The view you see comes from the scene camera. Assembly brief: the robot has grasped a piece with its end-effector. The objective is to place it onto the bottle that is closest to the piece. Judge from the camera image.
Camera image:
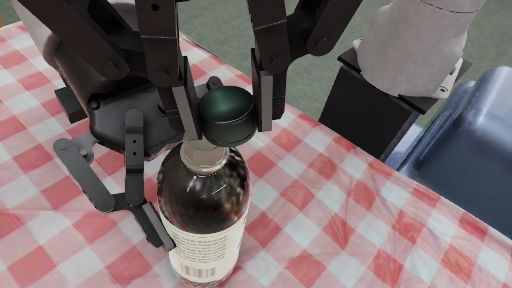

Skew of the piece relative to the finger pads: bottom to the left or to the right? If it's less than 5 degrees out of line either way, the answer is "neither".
neither
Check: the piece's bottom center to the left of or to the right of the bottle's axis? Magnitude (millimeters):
Right, 12.9 mm
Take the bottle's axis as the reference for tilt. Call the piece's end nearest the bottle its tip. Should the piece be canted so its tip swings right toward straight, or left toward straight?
Left
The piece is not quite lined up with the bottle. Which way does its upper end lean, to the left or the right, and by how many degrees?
To the left, 10°
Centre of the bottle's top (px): (205, 134)
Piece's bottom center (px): (229, 126)
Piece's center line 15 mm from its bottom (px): (226, 106)
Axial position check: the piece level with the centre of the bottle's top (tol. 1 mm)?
No
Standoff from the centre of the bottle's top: 8.3 mm
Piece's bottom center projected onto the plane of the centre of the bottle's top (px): (228, 136)
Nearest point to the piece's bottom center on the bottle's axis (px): (205, 124)
